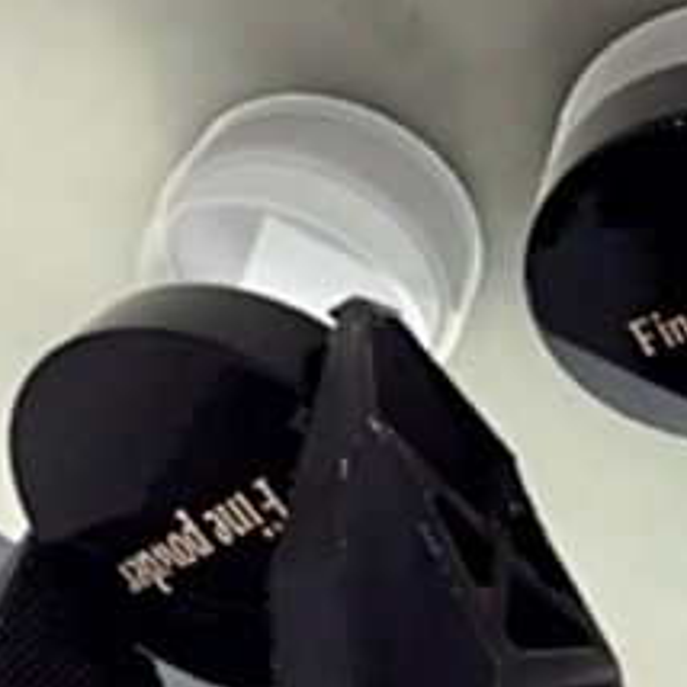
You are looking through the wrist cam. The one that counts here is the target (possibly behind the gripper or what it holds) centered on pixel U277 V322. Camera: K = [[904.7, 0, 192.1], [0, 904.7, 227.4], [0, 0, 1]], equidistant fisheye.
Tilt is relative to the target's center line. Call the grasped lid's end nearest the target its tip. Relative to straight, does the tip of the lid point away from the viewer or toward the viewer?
away
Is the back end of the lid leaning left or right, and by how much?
Left, 6.8°
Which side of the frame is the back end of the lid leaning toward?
Left
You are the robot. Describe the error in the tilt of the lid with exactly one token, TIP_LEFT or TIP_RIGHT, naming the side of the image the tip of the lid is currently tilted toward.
TIP_RIGHT
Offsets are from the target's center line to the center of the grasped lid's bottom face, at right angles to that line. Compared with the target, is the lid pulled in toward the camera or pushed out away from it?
Pulled in
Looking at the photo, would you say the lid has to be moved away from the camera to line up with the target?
Yes
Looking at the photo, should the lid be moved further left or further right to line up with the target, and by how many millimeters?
Further left, 6.4 mm
